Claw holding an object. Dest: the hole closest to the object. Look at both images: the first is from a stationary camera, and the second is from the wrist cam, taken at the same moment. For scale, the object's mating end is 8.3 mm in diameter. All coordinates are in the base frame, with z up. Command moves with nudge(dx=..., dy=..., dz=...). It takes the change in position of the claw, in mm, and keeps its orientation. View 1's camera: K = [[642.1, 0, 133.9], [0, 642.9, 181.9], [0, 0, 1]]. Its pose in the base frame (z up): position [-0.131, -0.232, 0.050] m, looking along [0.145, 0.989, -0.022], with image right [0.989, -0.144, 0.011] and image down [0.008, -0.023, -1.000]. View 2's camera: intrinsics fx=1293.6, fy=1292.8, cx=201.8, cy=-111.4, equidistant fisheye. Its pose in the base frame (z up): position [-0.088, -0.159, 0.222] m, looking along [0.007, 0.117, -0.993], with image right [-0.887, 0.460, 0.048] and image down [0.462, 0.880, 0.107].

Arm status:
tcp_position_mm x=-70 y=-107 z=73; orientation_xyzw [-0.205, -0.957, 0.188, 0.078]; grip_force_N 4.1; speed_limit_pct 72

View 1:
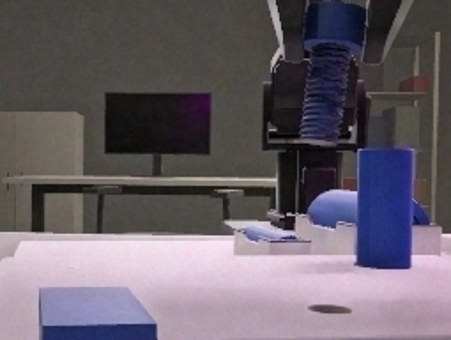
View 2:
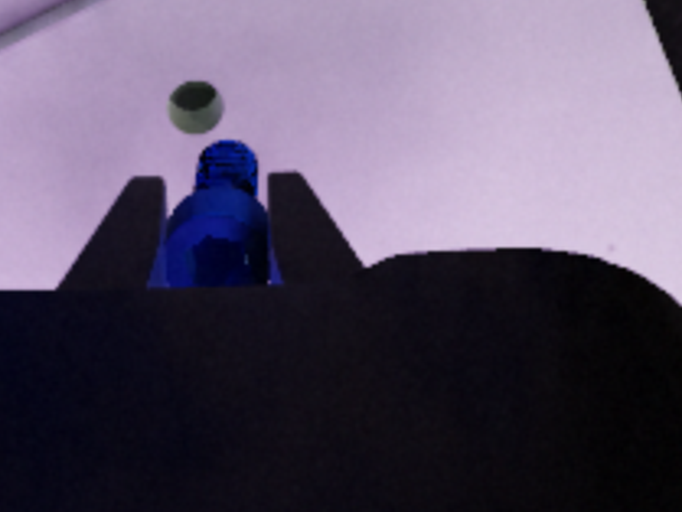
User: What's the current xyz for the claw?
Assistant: x=-70 y=-107 z=73

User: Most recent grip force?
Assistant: 4.1 N
